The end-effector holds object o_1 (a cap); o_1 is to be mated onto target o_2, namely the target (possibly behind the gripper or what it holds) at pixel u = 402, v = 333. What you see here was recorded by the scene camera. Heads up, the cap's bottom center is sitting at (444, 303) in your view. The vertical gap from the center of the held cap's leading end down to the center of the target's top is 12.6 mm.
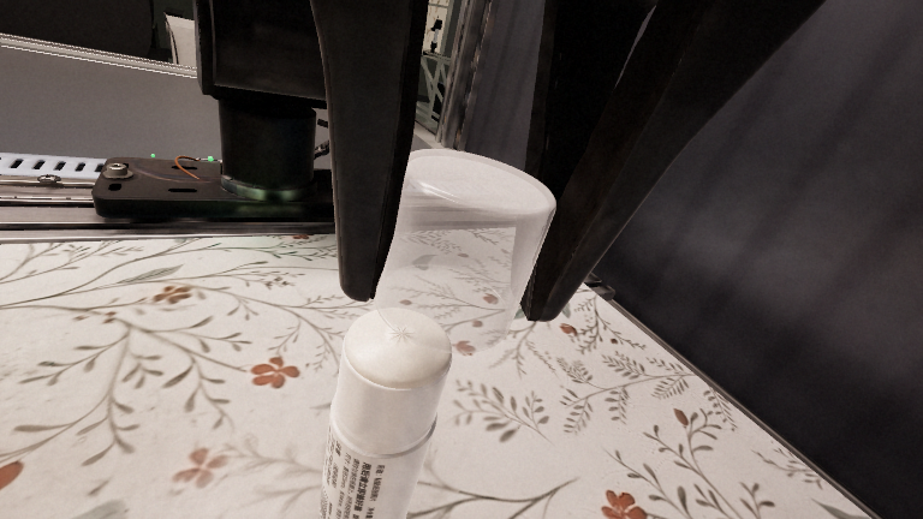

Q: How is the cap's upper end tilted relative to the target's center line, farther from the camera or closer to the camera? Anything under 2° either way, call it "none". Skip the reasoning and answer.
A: none

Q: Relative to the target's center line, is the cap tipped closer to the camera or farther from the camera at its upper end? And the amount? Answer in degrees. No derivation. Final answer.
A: closer, 1.0°

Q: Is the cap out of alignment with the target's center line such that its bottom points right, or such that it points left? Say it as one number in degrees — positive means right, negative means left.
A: -0.4
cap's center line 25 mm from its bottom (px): (480, 178)

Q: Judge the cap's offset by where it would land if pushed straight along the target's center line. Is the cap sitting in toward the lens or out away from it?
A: in

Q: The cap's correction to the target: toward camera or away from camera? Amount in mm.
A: Away from camera, 3.4 mm.
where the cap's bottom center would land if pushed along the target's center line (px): (430, 351)
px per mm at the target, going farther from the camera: 3.2
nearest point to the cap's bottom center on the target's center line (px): (413, 285)
